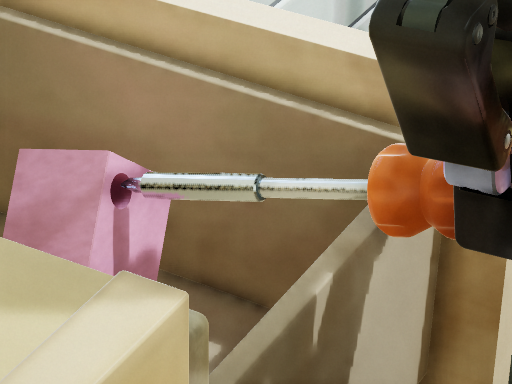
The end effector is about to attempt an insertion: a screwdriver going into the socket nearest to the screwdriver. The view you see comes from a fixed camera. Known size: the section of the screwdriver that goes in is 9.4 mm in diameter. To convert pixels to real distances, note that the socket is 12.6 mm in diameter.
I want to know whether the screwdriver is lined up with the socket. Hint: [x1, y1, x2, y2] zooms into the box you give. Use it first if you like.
[90, 130, 200, 240]
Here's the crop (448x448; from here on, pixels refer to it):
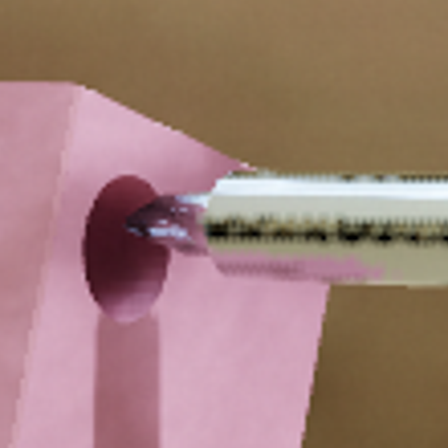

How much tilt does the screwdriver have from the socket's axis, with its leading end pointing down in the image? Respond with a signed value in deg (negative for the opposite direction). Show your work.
Leading end at (127, 223)
30 mm back along its center line: (419, 229)
If it were straight, that would be at (420, 233)
The difference has a component of 3.9 px up in the image
At about 12.05 px/mm, that's 3.9 / 12.05 = 0.3 mm
Its tail end leans asin(0.3 / 30) = 1° that way, so its leading end points down in the image
=> 1

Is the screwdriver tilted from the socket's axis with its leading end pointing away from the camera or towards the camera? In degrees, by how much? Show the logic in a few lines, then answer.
Leading end at (127, 223)
30 mm back along its center line: (419, 229)
If it were straight, that would be at (420, 233)
The difference has a component of 1.2 px towards the camera
At about 6.73 px/mm, that's 1.2 / 6.73 = 0.2 mm
Its tail end leans asin(0.2 / 30) = 0° that way
=> 0°

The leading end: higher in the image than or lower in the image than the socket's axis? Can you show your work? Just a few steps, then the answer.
Leading end at (127, 223), socket at (126, 248)
Gap along the axis ≈ 0.3 mm
Pushed straight in, it lands at (124, 223)
Its miss has a component of 25.1 px up in the image
Scale that way ≈ 11.74 px/mm
Offset = 25.1 / 11.74 = 2.1 mm
=> higher
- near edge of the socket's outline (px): (82, 247)
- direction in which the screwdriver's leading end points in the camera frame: [-0.85, -0.02, 0.53]
